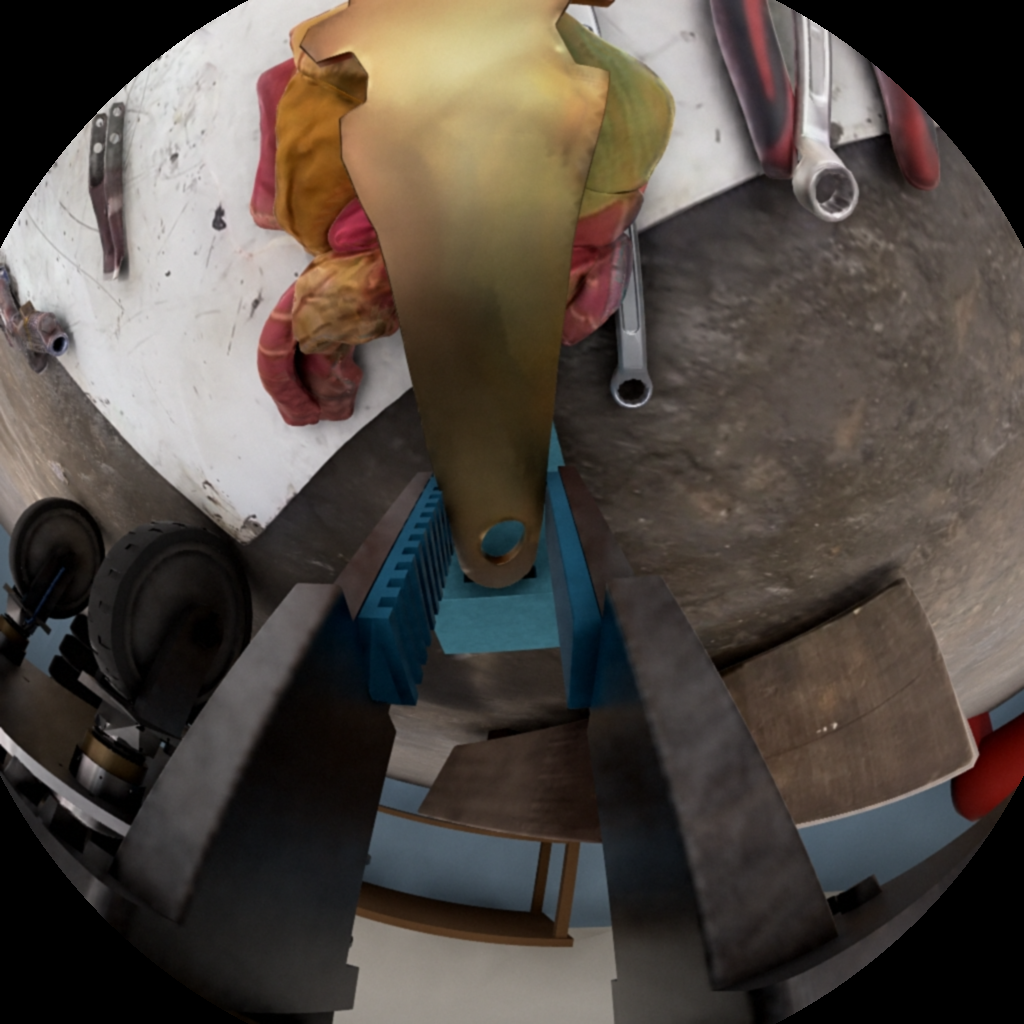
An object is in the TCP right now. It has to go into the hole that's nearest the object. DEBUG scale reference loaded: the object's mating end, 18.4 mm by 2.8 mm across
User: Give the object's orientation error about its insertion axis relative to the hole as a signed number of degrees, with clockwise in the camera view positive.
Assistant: -6°

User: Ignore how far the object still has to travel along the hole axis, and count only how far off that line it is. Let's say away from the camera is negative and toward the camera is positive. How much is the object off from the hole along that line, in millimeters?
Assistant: +5.3 mm

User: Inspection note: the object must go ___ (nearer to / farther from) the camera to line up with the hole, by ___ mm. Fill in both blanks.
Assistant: Farther from, 5.3 mm
